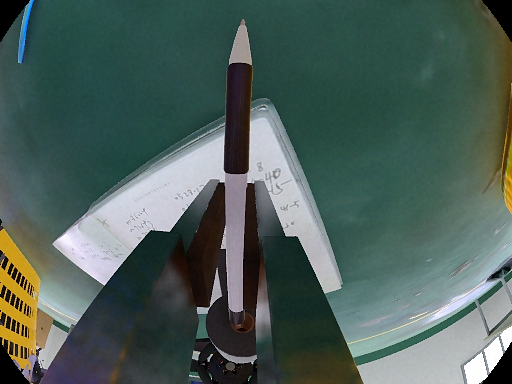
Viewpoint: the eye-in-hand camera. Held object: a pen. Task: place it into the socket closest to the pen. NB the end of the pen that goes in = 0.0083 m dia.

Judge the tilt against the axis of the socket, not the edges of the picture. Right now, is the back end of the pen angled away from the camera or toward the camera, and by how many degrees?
Away from the camera, 21 degrees

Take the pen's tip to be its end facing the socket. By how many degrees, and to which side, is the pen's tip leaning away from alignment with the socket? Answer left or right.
2 degrees, right

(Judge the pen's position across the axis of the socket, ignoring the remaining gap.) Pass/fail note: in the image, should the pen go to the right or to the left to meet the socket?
To the right

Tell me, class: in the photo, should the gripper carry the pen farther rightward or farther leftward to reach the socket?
It should carry it farther rightward.
